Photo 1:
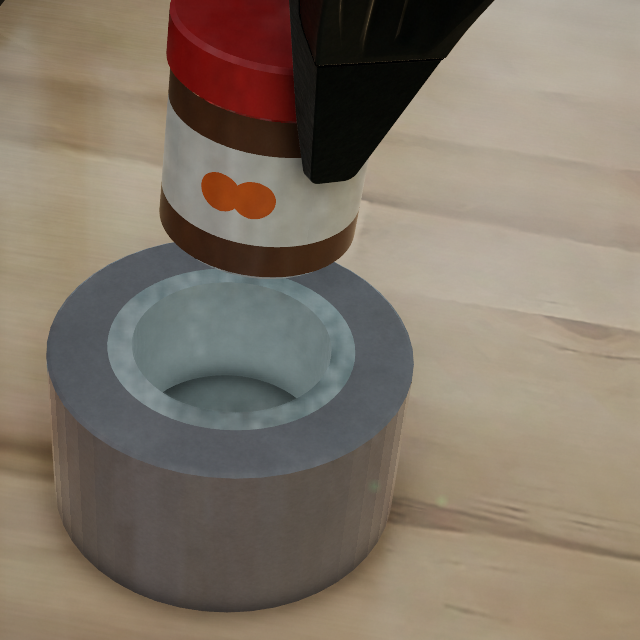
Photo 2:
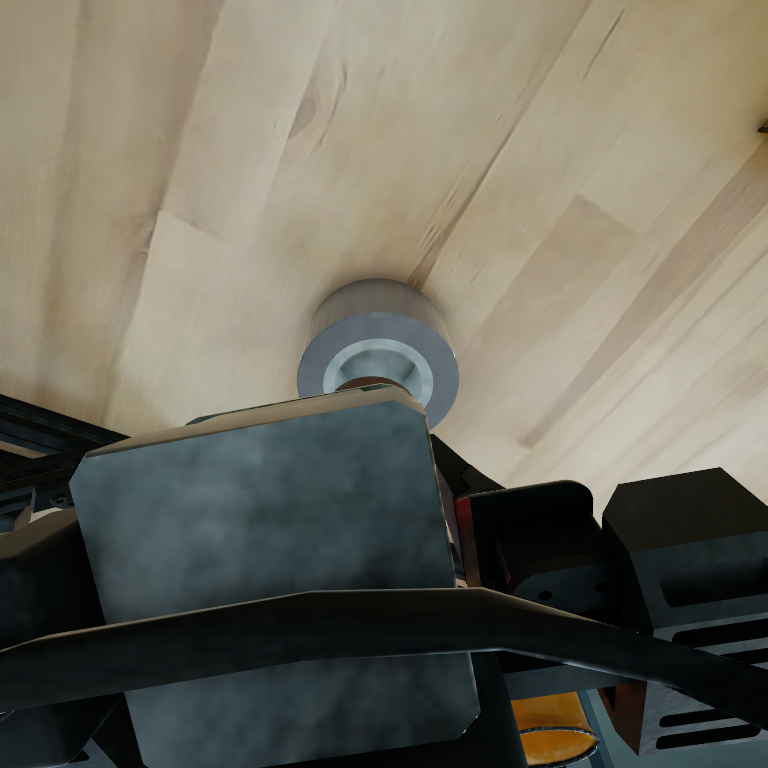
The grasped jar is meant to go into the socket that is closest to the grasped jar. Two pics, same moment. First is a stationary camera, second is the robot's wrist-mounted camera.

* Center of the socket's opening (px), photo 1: [232, 343]
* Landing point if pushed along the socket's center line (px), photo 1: [250, 329]
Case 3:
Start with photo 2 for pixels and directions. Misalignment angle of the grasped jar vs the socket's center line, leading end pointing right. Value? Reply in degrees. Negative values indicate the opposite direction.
-1
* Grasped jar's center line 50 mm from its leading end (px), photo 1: [283, 22]
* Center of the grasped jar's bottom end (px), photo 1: [256, 224]
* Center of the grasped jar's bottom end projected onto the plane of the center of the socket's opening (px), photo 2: [370, 378]
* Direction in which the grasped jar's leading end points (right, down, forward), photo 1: [-0.14, 0.77, 0.63]
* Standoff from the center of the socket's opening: 31 mm
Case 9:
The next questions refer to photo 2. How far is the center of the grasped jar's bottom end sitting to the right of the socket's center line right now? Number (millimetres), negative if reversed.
-4
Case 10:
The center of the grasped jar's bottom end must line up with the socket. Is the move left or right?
Right
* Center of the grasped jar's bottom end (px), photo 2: [371, 414]
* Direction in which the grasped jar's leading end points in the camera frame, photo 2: [-0.04, -0.51, 0.86]
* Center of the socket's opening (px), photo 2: [378, 387]
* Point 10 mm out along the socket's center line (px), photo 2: [378, 398]
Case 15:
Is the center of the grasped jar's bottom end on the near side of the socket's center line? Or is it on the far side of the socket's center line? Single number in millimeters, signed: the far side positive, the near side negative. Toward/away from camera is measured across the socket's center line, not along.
-6
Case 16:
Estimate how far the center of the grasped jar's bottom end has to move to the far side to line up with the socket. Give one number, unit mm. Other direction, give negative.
6
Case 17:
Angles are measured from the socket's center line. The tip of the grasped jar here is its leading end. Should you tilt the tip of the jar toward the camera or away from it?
toward
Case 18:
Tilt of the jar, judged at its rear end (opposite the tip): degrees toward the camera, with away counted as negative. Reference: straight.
3°
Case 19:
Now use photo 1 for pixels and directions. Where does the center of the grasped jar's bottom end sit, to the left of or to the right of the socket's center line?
Right
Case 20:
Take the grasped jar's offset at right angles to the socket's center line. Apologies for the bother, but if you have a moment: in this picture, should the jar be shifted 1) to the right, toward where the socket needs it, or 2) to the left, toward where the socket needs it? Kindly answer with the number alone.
2
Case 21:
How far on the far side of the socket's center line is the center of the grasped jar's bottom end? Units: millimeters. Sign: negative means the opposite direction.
6
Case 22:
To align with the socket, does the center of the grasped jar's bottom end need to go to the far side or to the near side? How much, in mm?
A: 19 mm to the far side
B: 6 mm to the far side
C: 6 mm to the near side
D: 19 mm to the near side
C
